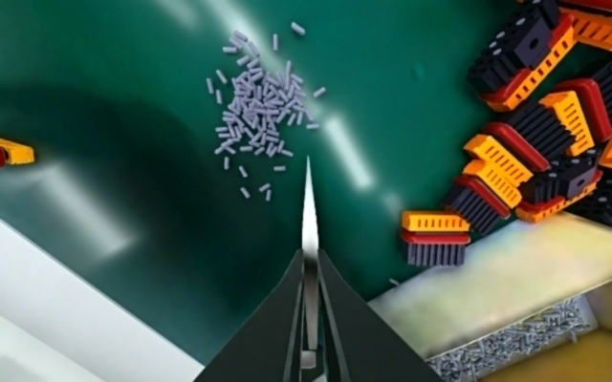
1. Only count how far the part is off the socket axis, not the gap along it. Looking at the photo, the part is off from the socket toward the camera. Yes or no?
No

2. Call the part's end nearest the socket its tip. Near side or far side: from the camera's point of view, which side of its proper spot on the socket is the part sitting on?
Far side

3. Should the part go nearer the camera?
Yes

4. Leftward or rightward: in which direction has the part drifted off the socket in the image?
Rightward

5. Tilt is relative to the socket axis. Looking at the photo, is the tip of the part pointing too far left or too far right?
It's pointing too far left.

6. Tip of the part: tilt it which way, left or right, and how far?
4.1° to the right

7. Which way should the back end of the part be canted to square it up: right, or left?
It should be canted left.

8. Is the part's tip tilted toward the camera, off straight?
Yes.
